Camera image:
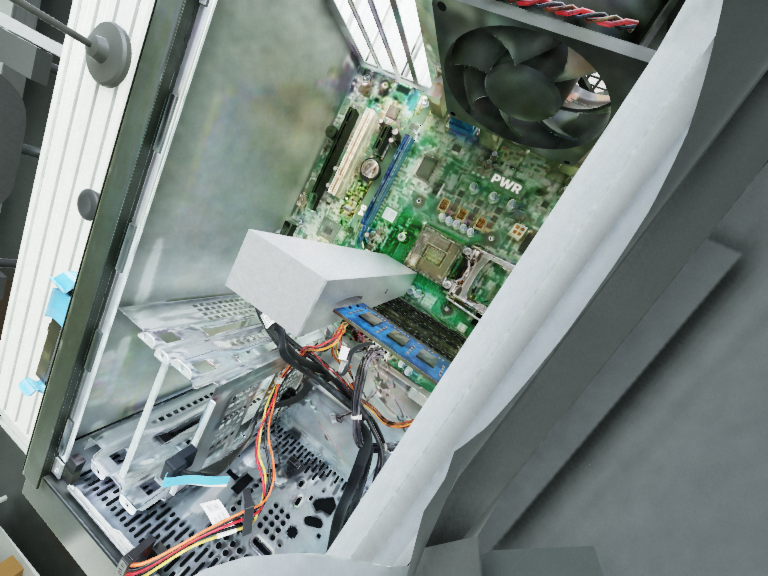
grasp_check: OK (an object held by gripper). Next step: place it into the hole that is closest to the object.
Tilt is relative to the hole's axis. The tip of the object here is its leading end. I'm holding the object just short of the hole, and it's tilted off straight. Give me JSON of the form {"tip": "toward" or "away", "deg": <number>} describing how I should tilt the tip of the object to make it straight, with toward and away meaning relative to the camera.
{"tip": "toward", "deg": 3}

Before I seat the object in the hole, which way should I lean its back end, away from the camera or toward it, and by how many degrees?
Away from the camera, by 3 degrees.

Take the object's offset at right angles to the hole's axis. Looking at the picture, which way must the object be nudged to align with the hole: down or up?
Up

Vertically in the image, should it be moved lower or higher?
Higher
